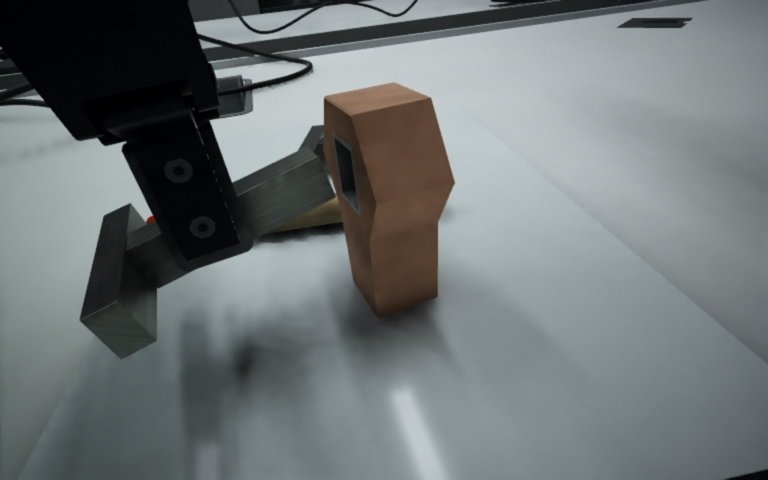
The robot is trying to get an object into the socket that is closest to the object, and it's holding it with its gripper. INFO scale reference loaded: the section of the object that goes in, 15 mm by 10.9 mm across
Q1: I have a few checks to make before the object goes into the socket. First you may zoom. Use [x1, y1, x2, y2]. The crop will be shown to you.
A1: [210, 60, 430, 280]
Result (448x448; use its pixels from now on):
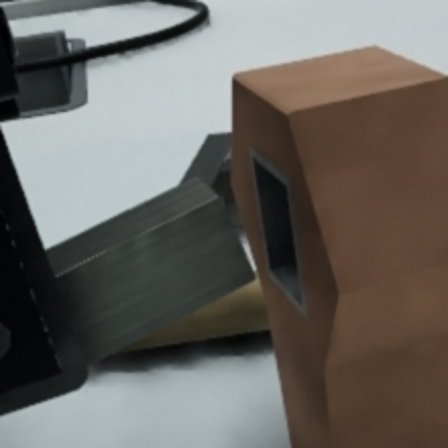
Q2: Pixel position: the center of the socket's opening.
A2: (277, 231)
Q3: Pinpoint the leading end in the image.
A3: (229, 226)
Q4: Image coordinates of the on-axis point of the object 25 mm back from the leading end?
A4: (81, 300)
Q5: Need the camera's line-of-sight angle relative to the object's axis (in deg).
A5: 83°
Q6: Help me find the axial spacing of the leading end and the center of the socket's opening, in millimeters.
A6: 5.1 mm
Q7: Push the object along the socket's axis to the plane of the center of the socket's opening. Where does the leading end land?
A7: (260, 218)
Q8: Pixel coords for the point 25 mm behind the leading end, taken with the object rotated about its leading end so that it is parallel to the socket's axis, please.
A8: (67, 267)
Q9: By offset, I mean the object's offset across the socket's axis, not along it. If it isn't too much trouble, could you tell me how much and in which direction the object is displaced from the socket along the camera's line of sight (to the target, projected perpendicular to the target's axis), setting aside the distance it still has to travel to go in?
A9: 8.2 mm away from the camera
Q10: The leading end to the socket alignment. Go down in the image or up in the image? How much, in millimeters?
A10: down, 2.5 mm
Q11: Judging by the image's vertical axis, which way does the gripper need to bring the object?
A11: Down
